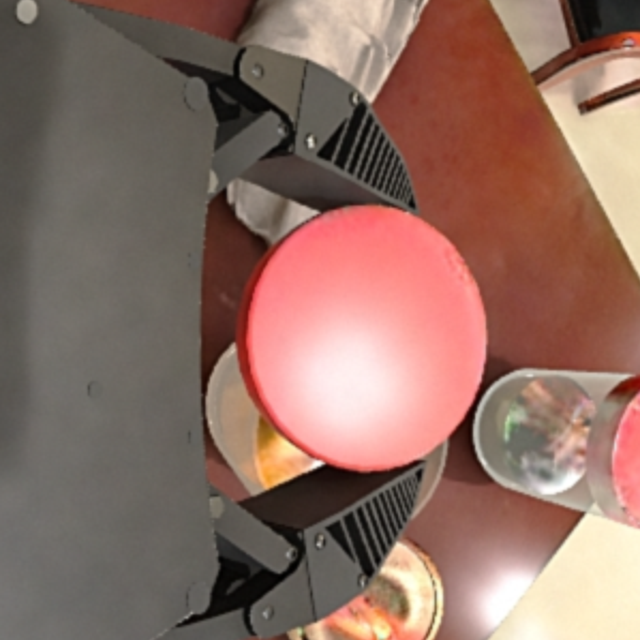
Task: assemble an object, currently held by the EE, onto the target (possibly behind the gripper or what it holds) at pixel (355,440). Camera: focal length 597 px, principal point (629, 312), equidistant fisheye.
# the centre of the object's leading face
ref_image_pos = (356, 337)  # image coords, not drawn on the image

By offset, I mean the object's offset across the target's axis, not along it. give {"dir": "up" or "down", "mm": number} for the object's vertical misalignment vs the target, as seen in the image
{"dir": "up", "mm": 29.5}
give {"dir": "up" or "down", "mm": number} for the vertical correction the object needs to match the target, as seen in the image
{"dir": "down", "mm": 29.5}
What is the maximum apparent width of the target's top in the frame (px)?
211
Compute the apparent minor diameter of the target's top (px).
194
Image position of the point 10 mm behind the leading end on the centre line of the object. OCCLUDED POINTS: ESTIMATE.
(369, 337)
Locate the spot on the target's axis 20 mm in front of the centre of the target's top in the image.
(380, 451)
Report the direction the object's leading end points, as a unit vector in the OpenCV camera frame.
[-0.72, 0.03, 0.69]
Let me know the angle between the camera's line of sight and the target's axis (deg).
22
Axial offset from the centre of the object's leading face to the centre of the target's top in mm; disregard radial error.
4.6 mm
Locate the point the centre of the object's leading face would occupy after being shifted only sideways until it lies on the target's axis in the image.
(361, 442)
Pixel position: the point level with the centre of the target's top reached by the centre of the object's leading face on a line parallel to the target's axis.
(351, 337)
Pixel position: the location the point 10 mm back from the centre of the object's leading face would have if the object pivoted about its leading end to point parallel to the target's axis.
(368, 337)
